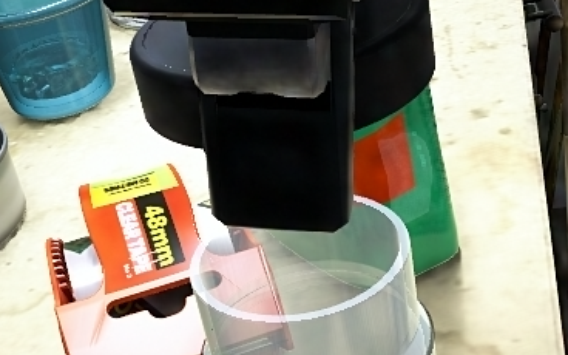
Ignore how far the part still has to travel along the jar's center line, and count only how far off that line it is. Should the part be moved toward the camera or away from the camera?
toward the camera
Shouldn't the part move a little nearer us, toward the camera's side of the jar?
Yes
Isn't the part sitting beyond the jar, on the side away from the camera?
Yes
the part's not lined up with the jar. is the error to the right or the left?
to the right
